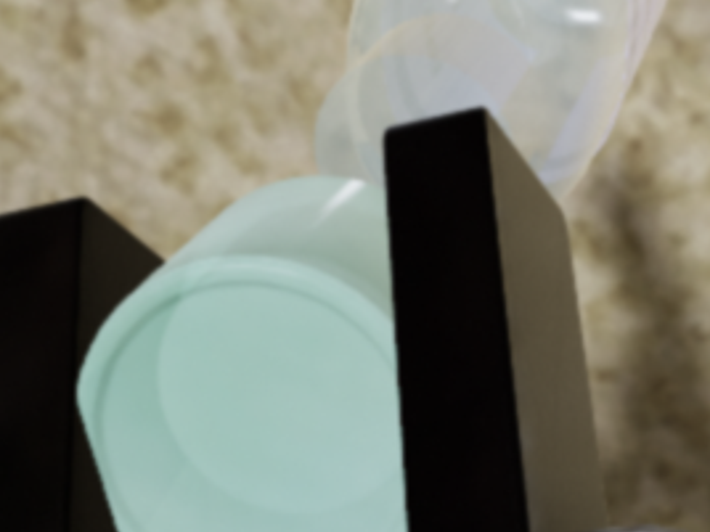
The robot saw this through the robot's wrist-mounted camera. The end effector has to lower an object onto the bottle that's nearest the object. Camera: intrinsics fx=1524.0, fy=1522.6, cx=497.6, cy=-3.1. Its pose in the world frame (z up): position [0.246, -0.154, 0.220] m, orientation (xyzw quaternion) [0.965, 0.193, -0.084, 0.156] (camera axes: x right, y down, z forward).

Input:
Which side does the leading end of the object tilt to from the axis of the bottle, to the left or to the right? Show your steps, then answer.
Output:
Leading end at [330, 325]
20 mm back along its center line: [255, 438]
If it were straight, that would be at [230, 469]
The difference has a component of 26.1 px to the right
At about 14.57 px/mm, that's 26.1 / 14.57 = 1.8 mm
Its rear end leans asin(1.8 / 20) = 5° that way, so its leading end points to the left
Answer: left
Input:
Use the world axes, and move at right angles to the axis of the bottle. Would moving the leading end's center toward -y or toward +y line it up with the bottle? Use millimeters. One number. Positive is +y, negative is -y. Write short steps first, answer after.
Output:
Move to the right ≈ 0.3 mm, along [0.93, 0.36, 0.00]
Move toward the bottom of the picture ≈ -5.4 mm, along [0.36, -0.93, 0.00]
y: 0.3 × 0.36 + -5.4 × -0.93 = 5.1 mm
Answer: 5.1
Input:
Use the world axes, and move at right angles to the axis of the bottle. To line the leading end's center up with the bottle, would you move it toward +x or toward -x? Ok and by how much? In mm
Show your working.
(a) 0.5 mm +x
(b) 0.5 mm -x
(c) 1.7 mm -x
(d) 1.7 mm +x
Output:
Move to the right ≈ 0.3 mm, along [0.93, 0.36, 0.00]
Move toward the bottom of the picture ≈ -5.4 mm, along [0.36, -0.93, 0.00]
x: 0.3 × 0.93 + -5.4 × 0.36 = -1.7 mm
Answer: c
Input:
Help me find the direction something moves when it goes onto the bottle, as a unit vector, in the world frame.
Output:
[0.00, 0.00, -1.00]
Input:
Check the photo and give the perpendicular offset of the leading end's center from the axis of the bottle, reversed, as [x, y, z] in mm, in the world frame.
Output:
[-1.6, 5.1, 0.0]
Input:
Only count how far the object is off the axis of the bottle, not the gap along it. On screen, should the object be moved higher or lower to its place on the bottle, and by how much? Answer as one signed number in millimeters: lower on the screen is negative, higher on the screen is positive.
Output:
+5.4 mm
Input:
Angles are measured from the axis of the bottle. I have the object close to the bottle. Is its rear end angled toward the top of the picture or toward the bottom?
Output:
Top
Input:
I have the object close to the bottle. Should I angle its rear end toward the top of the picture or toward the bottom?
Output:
Bottom
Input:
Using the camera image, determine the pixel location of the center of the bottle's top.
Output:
[413, 154]
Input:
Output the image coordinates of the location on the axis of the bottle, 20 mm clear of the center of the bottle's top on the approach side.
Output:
[343, 247]
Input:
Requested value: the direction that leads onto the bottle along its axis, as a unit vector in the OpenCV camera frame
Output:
[0.22, -0.27, 0.94]
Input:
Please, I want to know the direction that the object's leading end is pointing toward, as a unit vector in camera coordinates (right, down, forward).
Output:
[0.13, -0.16, 0.98]
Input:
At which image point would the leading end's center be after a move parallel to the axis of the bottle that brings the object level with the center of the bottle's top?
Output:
[411, 208]
